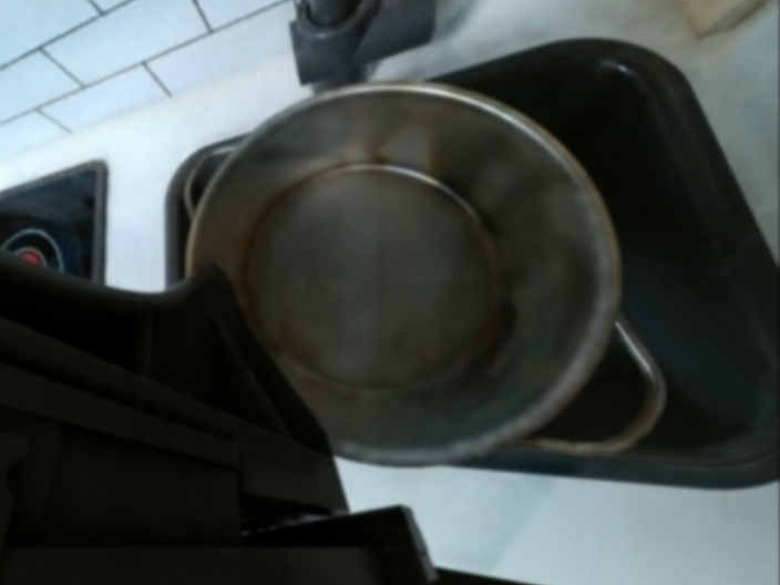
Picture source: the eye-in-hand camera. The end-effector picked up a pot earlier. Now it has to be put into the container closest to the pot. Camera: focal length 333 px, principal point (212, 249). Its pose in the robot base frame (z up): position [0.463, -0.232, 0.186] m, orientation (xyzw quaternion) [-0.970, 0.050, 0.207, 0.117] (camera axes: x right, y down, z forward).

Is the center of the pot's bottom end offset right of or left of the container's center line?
Left
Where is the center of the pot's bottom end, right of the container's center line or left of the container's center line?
Left
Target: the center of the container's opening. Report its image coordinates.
(374, 257)
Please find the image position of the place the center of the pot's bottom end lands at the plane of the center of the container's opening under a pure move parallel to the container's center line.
(356, 278)
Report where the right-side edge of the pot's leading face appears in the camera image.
(500, 266)
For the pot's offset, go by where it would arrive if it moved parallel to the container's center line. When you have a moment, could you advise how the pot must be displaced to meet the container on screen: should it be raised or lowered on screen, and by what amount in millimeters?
Raised, 9.8 mm
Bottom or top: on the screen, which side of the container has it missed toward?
bottom
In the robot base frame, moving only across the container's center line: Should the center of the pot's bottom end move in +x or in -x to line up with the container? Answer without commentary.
+x
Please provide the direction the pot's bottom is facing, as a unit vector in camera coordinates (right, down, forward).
[0.41, 0.19, 0.89]
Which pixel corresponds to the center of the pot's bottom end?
(355, 274)
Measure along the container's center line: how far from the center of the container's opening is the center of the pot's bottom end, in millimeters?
Hard to tell when looking along the axis: roughly 11 to 30 mm. A side view would help.
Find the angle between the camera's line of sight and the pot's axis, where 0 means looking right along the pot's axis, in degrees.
7
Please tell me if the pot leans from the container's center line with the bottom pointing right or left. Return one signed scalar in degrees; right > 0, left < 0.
0
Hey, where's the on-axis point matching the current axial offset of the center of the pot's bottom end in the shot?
(375, 251)
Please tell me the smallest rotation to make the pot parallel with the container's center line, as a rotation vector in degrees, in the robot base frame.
[-1, 0, 0]
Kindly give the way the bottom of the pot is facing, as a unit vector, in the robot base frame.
[0.00, 0.01, -1.00]
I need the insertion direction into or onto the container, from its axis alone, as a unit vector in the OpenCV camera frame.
[0.41, 0.21, 0.89]
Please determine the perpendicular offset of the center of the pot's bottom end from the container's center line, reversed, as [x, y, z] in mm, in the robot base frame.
[9.6, 9.3, 0.0]
